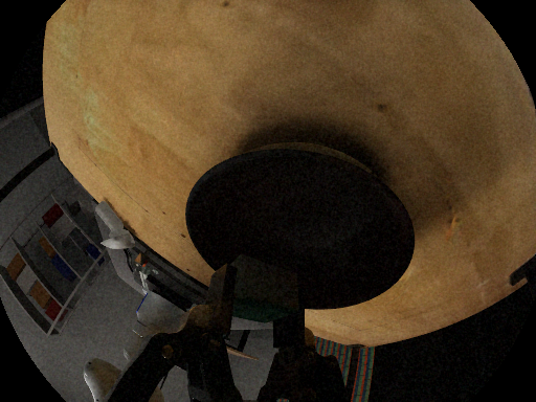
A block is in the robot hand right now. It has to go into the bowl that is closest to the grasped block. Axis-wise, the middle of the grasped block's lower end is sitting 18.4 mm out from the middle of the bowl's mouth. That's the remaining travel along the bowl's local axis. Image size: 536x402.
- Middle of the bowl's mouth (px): (290, 264)
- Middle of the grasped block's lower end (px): (255, 275)
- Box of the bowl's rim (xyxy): [188, 157, 409, 308]
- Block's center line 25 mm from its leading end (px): (252, 311)
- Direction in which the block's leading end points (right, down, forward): [0.04, -0.65, 0.76]
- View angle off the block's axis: 63 degrees
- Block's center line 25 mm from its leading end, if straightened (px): (242, 309)
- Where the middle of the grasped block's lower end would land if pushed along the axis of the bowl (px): (263, 253)
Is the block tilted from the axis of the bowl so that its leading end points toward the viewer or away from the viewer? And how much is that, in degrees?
0 degrees
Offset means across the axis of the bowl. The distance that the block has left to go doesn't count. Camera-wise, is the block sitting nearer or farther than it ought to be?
nearer
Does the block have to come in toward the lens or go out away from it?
out
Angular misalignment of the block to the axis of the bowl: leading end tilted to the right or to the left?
Left
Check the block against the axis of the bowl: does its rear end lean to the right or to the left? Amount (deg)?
Right, 14 degrees
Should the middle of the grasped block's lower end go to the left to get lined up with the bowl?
No
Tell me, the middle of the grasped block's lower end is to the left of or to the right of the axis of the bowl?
Left
